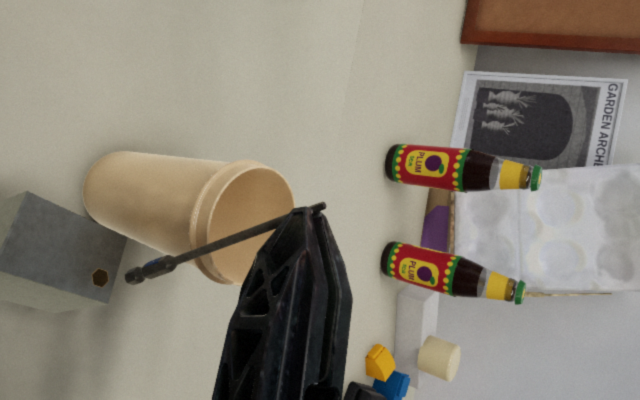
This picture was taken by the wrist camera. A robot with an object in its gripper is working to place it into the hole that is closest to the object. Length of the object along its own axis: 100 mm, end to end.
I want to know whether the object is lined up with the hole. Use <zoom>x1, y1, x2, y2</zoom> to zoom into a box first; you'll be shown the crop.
<zoom>70, 200, 210, 340</zoom>
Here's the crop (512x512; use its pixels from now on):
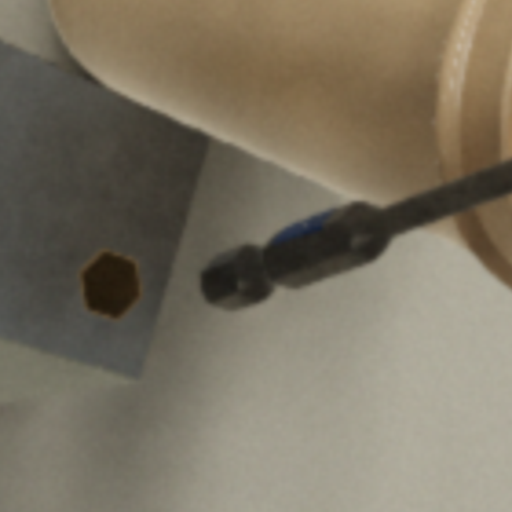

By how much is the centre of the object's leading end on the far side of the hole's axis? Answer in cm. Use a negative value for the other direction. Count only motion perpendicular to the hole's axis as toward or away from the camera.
0.40

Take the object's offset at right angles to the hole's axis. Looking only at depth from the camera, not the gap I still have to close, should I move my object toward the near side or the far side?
Toward the near side.

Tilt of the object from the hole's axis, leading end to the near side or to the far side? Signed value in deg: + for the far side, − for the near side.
2

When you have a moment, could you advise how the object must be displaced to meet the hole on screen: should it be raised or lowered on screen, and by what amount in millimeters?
Raised, 2.6 mm

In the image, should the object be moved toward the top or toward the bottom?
Top

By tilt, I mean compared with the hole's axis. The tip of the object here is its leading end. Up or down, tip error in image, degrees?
Down 6°
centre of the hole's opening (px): [111, 284]
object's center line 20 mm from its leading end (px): [334, 242]
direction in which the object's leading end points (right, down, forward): [-0.84, 0.32, 0.43]
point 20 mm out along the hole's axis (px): [225, 260]
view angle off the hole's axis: 36°
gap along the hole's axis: 1.36 cm
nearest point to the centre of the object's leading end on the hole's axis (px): [188, 268]
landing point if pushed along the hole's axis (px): [144, 300]
